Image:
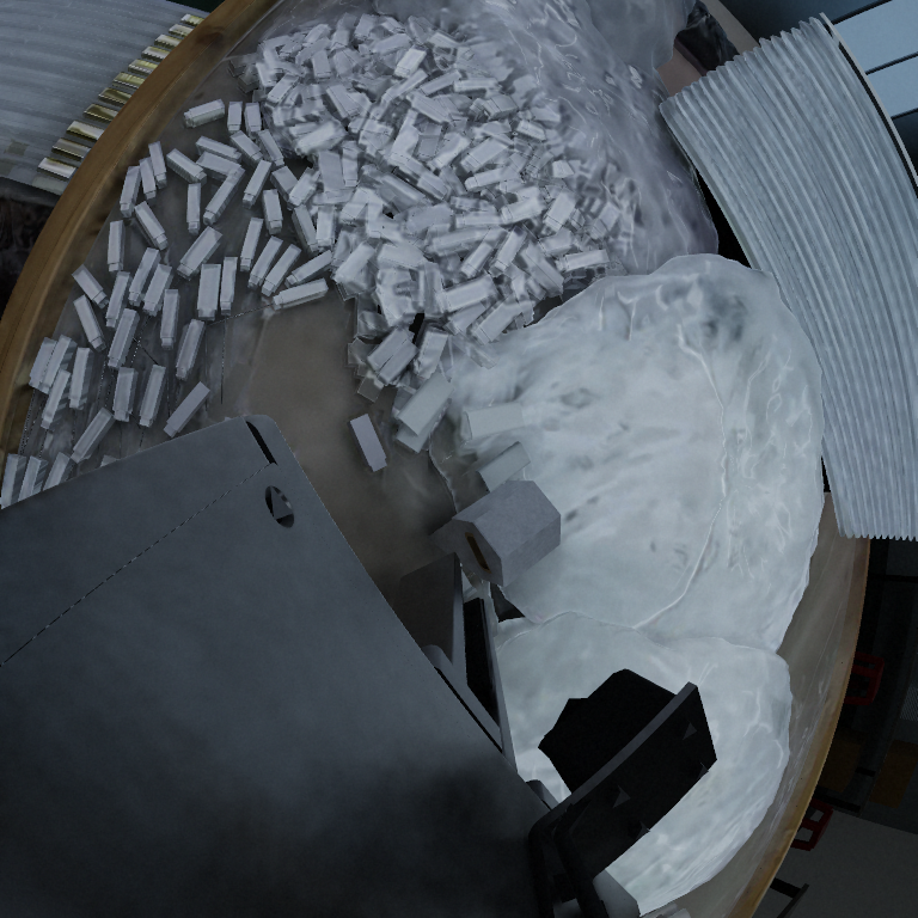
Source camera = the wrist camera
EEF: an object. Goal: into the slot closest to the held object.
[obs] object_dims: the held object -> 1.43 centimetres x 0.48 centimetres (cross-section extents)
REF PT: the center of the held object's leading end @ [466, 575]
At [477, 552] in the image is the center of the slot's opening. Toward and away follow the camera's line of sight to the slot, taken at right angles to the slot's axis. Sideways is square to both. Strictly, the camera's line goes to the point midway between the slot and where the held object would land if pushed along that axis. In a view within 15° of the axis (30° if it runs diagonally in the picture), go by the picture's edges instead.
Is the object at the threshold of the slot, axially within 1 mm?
No

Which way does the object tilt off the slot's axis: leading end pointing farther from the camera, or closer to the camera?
Closer

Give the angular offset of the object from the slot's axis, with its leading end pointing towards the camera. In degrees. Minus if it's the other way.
4

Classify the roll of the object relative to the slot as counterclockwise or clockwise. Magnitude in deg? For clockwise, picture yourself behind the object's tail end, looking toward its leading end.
Counterclockwise, 1°

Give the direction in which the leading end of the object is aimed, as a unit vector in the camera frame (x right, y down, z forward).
[0.78, -0.51, 0.37]

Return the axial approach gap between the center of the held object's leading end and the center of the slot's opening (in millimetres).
11.3 mm

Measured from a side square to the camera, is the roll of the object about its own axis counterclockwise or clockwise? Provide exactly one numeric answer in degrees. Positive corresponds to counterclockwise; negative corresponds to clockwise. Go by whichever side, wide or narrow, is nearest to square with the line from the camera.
-26

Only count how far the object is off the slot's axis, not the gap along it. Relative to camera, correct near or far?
Far

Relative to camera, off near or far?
Near

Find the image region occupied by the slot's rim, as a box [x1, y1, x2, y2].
[467, 536, 489, 569]

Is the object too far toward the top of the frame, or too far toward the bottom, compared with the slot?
Too far toward the bottom

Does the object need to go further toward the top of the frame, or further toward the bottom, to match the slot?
Further toward the top

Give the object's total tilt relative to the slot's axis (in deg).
5°
